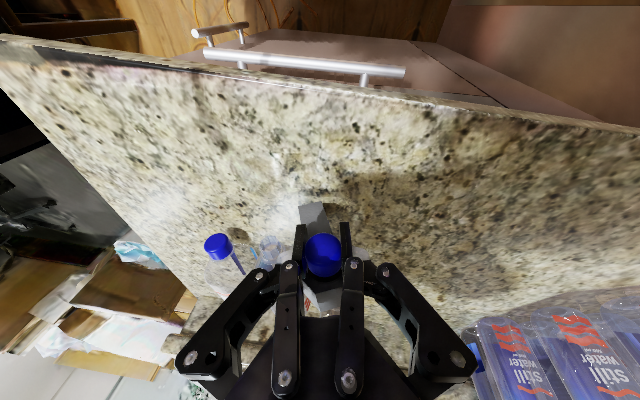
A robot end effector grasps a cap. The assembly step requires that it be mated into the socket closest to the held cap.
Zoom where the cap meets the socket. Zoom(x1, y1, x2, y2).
zoom(270, 220, 370, 320)
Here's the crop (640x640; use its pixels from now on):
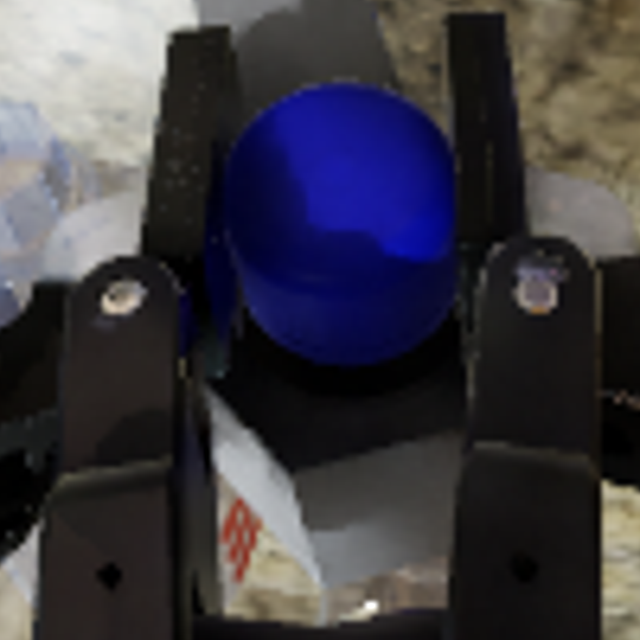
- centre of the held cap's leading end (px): (352, 257)
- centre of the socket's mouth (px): (353, 275)
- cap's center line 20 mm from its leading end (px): (336, 172)
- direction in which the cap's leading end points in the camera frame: [0.11, 0.71, 0.70]
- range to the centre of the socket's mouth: 17.7 cm
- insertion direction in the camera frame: [0.11, 0.73, 0.68]
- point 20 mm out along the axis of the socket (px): (338, 188)
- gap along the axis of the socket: 1.9 mm
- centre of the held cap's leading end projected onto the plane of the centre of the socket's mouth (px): (353, 264)
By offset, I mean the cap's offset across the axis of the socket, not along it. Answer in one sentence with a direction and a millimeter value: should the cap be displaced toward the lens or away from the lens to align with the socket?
It should be displaced 1.5 mm toward the lens.
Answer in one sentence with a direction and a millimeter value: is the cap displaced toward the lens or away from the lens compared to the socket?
It is displaced 1.5 mm away from the lens.
